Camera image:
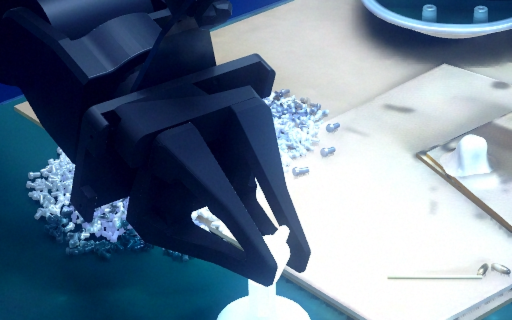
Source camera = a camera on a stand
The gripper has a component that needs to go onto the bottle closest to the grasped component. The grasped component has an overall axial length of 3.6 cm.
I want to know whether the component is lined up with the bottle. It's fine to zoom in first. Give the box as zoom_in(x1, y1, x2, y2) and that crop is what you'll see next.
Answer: zoom_in(200, 150, 350, 300)
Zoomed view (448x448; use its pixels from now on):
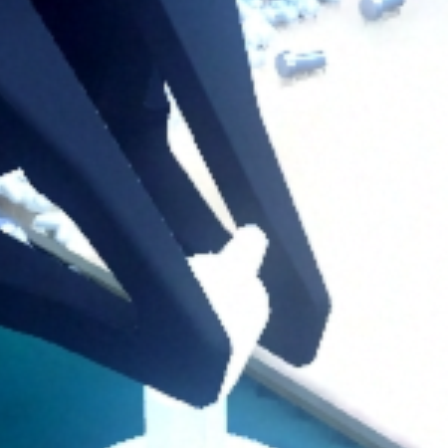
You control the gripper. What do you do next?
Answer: Tilt the component's top 19 degrees left and 25 degrees farther from the camera, pivoting on its lower end. Then guide it straight on.
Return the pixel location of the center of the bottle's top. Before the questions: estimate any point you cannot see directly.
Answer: (185, 384)
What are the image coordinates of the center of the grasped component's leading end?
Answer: (184, 360)
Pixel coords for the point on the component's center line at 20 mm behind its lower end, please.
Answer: (226, 293)
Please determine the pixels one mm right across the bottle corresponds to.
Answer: 6.4
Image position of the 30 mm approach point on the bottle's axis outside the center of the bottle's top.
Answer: (182, 220)
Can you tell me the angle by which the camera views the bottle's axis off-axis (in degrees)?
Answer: 57
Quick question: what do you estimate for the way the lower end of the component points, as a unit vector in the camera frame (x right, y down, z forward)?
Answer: [-0.31, 0.56, 0.76]
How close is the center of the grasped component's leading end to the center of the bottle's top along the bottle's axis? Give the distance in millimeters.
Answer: 4.5 mm
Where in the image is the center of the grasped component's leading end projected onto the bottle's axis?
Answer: (184, 360)
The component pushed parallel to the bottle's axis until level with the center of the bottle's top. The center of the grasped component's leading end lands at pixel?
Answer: (185, 384)
